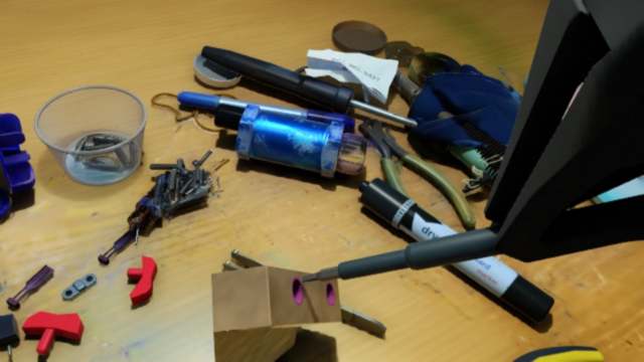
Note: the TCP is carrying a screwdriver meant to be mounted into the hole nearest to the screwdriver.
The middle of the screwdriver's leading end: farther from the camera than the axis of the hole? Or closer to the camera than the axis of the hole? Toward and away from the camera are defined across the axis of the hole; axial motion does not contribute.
Farther
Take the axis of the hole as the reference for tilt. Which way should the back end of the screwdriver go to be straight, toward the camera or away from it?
Away from the camera, by 3.2°.
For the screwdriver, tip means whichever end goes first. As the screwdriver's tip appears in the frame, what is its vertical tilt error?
Tip tilted down
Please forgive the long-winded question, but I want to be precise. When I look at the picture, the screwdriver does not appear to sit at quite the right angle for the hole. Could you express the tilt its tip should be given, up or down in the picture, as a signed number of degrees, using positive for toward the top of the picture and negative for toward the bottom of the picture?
+2.9°
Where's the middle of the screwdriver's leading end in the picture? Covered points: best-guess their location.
(302, 279)
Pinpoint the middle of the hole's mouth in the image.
(297, 290)
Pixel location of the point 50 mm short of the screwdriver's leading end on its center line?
(419, 255)
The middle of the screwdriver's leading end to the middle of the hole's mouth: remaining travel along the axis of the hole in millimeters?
1 mm
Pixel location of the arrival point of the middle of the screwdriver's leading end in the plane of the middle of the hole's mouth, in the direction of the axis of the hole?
(299, 279)
